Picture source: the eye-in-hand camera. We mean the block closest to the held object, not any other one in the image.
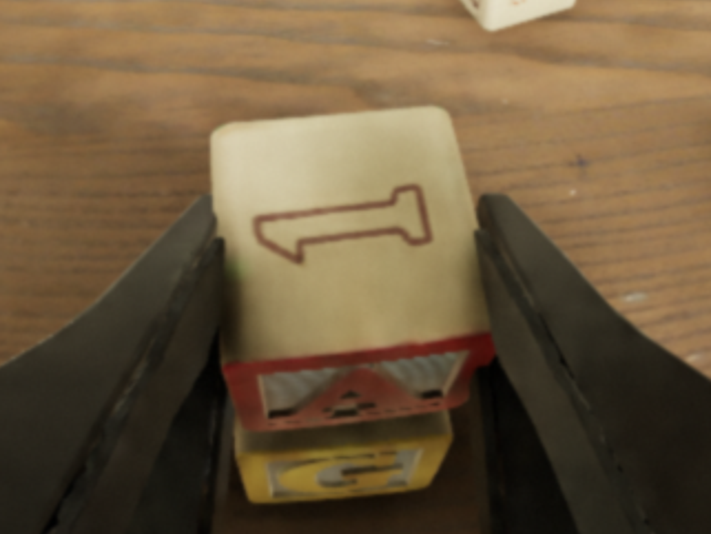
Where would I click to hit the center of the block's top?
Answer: (335, 350)
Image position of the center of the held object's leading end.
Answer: (340, 322)
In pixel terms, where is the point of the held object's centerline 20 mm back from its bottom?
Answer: (345, 262)
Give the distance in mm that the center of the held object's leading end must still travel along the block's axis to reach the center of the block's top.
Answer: 4 mm
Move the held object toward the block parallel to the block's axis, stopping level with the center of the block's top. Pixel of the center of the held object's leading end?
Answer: (339, 334)
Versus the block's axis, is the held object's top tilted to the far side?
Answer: no
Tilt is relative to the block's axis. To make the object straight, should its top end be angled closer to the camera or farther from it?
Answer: It should be angled farther from the camera.
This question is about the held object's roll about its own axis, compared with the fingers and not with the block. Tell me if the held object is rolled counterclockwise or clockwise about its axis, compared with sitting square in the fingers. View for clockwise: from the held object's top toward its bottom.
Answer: counterclockwise
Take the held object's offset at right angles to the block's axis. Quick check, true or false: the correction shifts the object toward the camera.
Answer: True
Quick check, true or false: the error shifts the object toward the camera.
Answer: False
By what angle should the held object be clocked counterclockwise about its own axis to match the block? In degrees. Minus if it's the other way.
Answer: -1.5
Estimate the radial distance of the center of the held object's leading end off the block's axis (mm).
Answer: 3
